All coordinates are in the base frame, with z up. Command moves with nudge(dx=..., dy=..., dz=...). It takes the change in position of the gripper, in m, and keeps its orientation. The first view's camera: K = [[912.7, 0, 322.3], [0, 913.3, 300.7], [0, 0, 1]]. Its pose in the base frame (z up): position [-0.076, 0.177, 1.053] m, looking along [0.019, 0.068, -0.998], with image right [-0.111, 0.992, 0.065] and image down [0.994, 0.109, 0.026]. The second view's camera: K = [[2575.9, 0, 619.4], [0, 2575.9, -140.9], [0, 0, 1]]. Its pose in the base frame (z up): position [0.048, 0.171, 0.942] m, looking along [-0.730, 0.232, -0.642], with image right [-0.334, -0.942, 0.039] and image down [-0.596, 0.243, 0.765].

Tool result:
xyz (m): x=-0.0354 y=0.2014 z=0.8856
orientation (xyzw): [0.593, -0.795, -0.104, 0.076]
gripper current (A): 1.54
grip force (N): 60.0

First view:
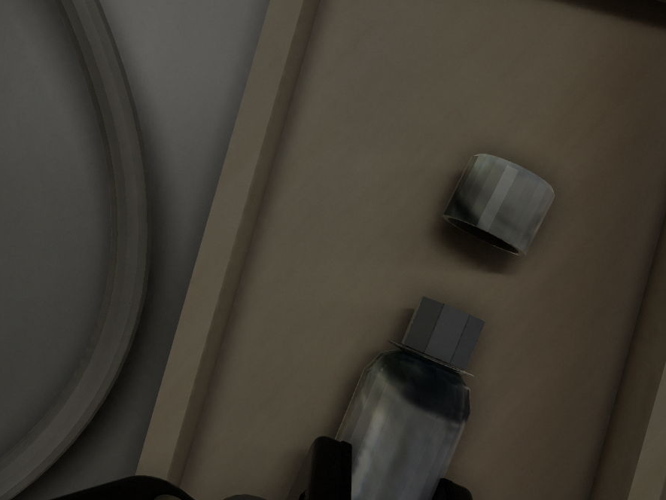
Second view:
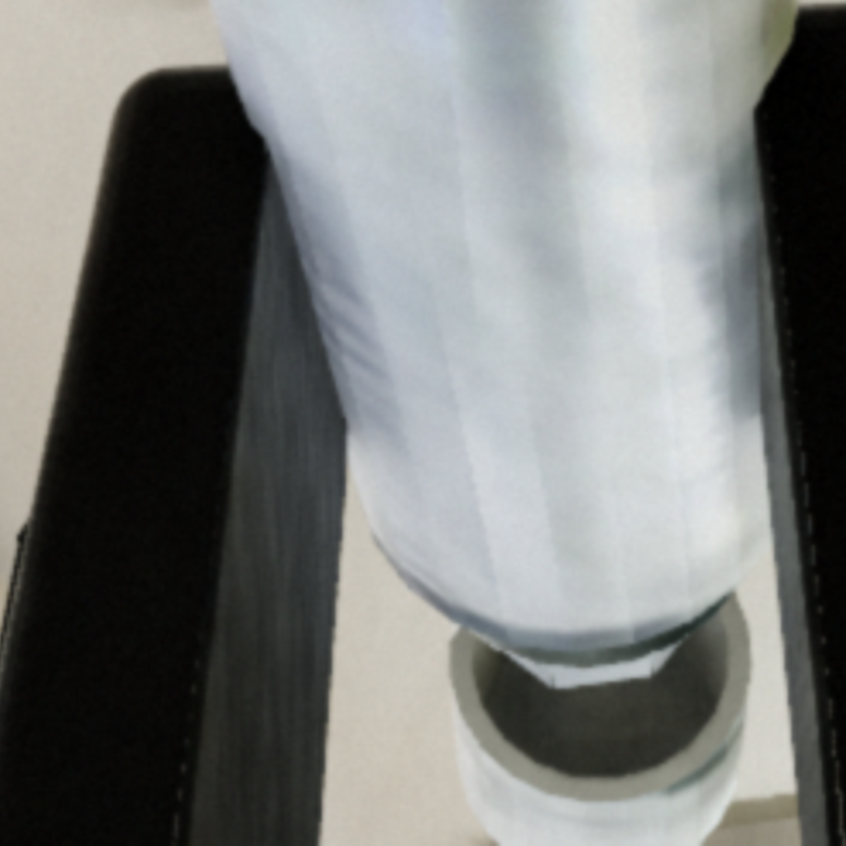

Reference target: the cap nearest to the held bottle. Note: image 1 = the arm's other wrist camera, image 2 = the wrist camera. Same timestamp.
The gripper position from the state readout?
x=-0.0354 y=0.2014 z=0.8856
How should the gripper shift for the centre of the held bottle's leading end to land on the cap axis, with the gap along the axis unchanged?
nudge(dx=-0.0003, dy=-0.0006, dz=-0.0022)
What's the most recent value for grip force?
60.0 N
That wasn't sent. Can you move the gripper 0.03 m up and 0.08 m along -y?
nudge(dx=0.0000, dy=-0.0800, dz=0.0300)
